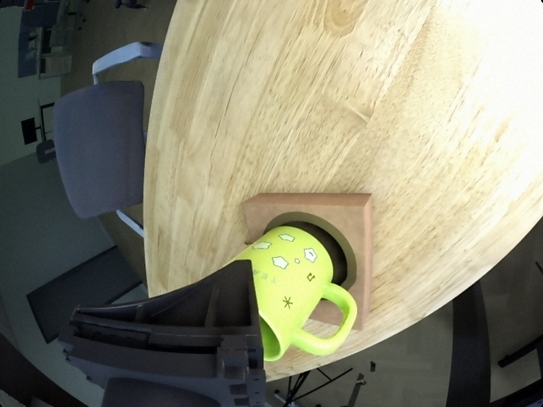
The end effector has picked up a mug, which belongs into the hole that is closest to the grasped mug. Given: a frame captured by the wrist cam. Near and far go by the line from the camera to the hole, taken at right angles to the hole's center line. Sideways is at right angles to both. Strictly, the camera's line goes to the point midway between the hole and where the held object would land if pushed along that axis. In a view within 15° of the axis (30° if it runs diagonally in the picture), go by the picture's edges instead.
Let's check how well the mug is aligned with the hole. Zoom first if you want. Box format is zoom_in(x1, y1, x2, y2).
zoom_in(230, 170, 420, 360)
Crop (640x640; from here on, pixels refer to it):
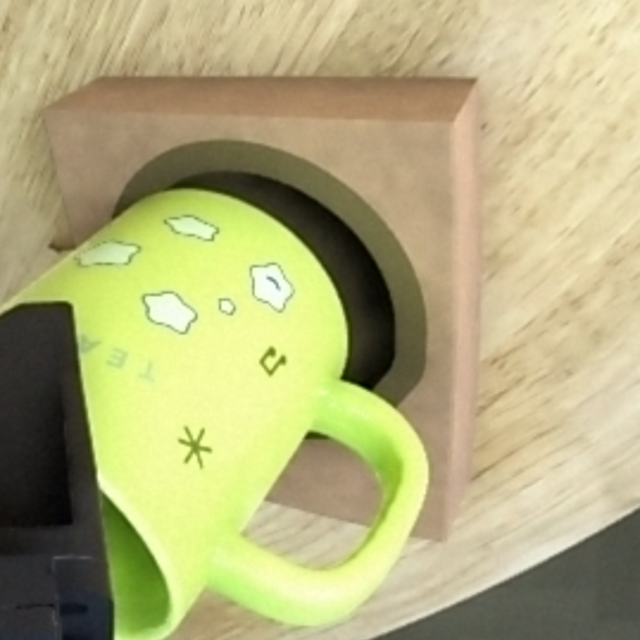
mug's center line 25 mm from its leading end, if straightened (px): [180, 355]

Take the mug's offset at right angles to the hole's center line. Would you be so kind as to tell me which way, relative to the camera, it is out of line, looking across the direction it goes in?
Away from the camera

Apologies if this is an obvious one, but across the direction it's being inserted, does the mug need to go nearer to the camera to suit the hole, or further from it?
nearer
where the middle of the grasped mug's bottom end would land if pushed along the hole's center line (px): [227, 302]
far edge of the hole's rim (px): [193, 376]
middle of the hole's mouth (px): [256, 305]
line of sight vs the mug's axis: 46°
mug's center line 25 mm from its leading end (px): [180, 355]
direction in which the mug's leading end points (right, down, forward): [0.55, -0.36, 0.75]
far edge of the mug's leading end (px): [169, 371]
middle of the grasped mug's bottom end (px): [222, 308]
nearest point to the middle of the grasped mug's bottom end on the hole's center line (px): [251, 311]
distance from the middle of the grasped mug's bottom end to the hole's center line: 10.1 mm
